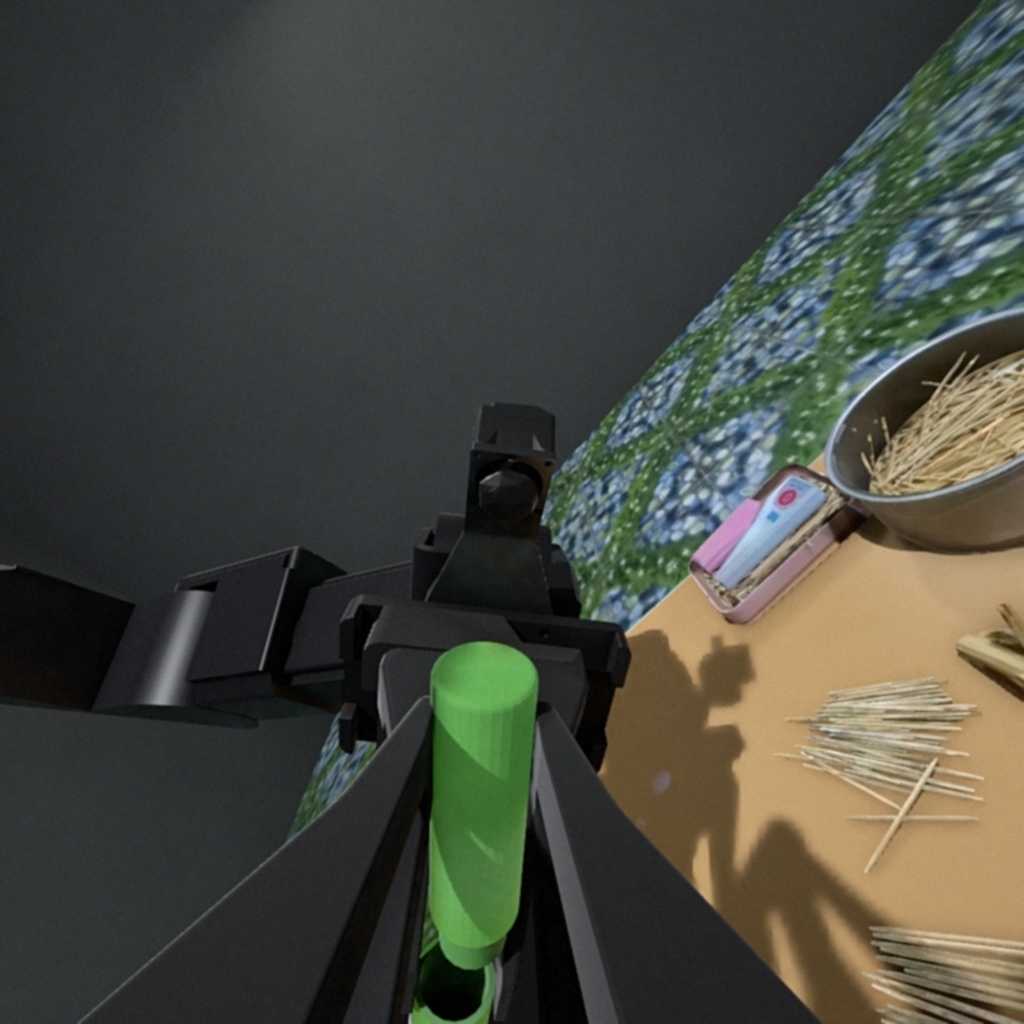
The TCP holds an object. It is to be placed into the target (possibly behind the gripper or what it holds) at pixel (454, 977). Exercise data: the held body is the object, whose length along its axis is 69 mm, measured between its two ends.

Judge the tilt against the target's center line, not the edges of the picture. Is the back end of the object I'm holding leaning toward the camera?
No.

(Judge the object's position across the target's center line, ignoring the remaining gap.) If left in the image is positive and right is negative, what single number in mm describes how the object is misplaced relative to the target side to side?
-2.3 mm

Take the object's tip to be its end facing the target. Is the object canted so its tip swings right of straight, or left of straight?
Right
